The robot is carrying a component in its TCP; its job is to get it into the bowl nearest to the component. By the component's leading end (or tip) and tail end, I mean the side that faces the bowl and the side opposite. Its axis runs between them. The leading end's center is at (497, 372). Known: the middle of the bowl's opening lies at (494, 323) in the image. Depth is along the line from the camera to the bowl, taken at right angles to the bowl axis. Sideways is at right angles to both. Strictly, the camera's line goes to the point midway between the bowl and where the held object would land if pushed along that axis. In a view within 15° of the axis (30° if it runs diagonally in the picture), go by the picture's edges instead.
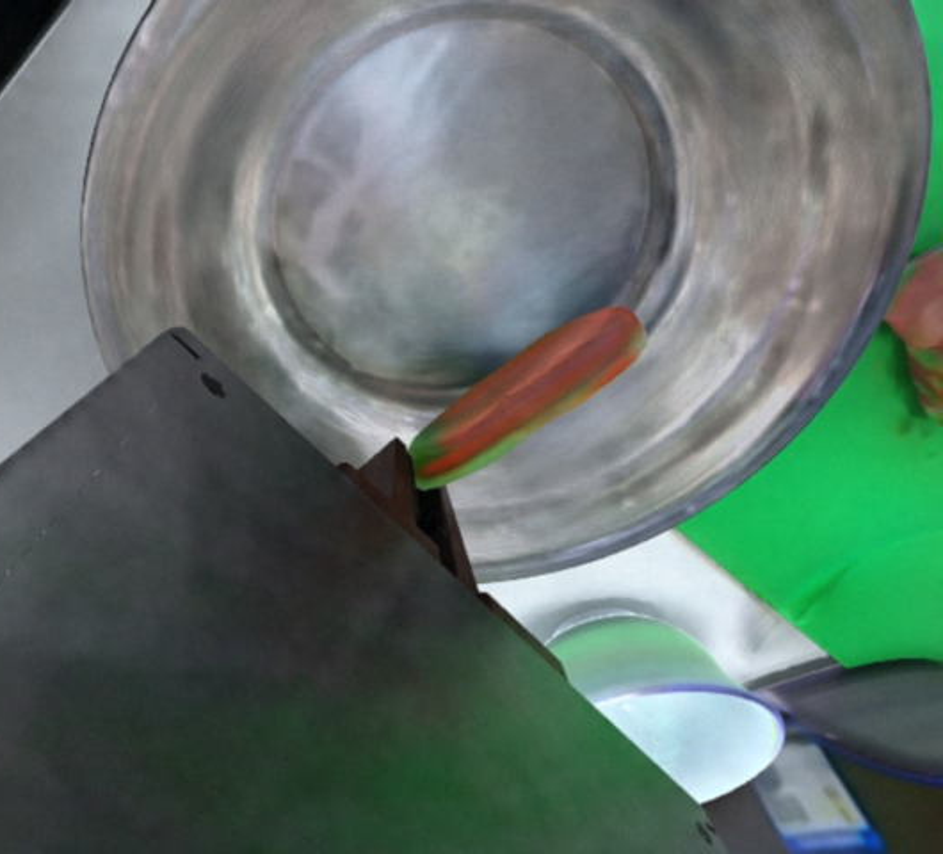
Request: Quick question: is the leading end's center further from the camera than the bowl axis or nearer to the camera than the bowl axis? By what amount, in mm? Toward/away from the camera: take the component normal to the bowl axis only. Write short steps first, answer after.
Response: Leading end at (497, 372), bowl at (494, 323)
Gap along the axis ≈ 4.1 mm
Pushed straight in, it lands at (495, 364)
Its miss has a component of 38.9 px further from the camera
Scale that way ≈ 2.99 px/mm
Offset = 38.9 / 2.99 = 13.0 mm
So: further, 13.0 mm
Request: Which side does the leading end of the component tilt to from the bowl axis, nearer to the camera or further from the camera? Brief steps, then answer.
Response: If it were straight, the component would be seen about 36° from end-on
It's seen about 40° from end-on
Its tail end leans 40 - 36 = 4° further from the camera, so its leading end points nearer to the camera
So: nearer
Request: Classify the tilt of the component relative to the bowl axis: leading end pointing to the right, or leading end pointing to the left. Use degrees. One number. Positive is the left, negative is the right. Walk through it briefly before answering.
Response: Leading end at (497, 372)
20 mm back along its center line: (508, 421)
If it were straight, that would be at (513, 415)
The difference has a component of 6.2 px to the left
At about 3.94 px/mm, that's 6.2 / 3.94 = 1.6 mm
Its tail end leans asin(1.6 / 20) = 5° that way, so its leading end points to the right
So: -5
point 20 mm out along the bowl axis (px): (510, 362)
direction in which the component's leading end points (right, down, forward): [-0.01, -0.69, 0.72]
